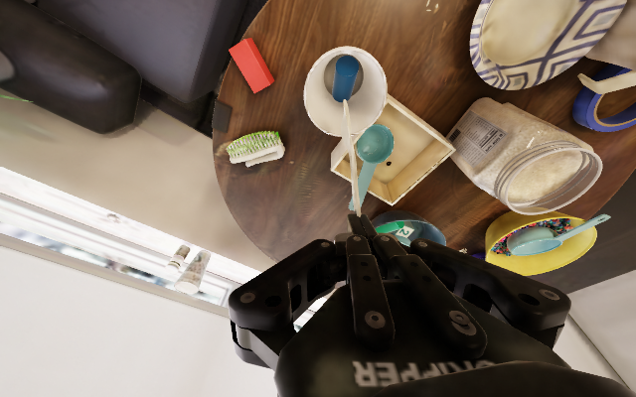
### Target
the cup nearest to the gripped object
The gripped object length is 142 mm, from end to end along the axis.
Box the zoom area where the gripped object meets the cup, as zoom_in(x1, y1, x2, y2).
zoom_in(250, 10, 430, 190)
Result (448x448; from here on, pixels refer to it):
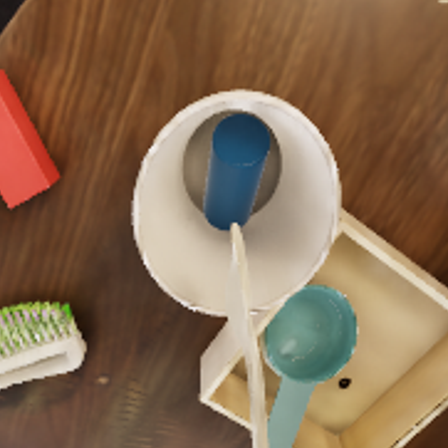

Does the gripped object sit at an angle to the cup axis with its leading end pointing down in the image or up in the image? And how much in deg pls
Up, 22.4°

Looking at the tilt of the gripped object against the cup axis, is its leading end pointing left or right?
Left

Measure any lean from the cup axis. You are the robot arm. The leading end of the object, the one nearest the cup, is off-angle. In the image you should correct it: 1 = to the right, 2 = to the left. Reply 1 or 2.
1

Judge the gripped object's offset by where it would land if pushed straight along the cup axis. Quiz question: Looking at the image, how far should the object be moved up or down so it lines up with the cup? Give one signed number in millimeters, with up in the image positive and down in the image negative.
+3.8 mm

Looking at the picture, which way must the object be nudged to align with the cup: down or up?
Up

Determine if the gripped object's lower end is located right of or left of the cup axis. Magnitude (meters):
Right, 0.0009 m
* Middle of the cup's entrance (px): (233, 217)
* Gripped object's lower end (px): (236, 240)
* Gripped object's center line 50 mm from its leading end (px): (248, 333)
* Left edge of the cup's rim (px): (136, 216)
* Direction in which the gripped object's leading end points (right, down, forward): [-0.02, -0.87, 0.49]
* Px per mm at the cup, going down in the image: 2.5

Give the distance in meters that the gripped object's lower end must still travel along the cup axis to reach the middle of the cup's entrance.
Unclear from nearly end-on: roughly 0.0000 to 0.0230 m. A look from the side would settle it.
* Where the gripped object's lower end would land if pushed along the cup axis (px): (235, 227)
